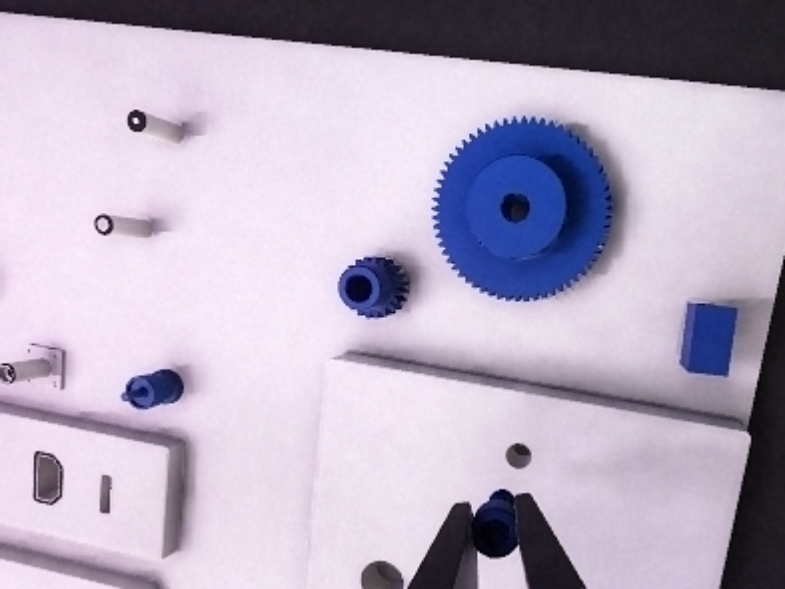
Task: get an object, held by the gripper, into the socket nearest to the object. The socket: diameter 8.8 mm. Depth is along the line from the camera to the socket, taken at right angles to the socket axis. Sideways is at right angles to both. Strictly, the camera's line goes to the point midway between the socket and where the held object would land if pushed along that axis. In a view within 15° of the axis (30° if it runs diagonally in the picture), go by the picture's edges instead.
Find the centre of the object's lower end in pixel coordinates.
[502, 502]

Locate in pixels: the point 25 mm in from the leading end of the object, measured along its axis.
[496, 529]

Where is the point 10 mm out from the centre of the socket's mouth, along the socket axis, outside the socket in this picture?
[514, 465]

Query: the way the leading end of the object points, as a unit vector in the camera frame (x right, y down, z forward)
[0.04, 0.02, 1.00]

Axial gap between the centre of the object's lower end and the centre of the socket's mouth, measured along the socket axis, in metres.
0.0310 m

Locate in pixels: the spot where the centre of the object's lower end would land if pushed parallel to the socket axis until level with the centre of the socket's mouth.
[516, 467]

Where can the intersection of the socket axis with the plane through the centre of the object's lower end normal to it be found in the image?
[504, 489]

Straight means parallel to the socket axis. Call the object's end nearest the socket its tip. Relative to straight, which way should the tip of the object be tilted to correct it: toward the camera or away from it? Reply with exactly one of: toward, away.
toward

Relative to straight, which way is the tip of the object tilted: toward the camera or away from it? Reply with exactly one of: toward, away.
away

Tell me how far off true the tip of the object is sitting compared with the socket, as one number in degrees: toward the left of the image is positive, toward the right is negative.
3°

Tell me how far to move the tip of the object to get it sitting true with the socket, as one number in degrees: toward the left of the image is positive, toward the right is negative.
-3°

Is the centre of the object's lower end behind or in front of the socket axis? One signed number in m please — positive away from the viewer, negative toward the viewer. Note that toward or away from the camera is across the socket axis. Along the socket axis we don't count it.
0.0040

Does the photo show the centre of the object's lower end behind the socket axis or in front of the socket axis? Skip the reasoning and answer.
behind
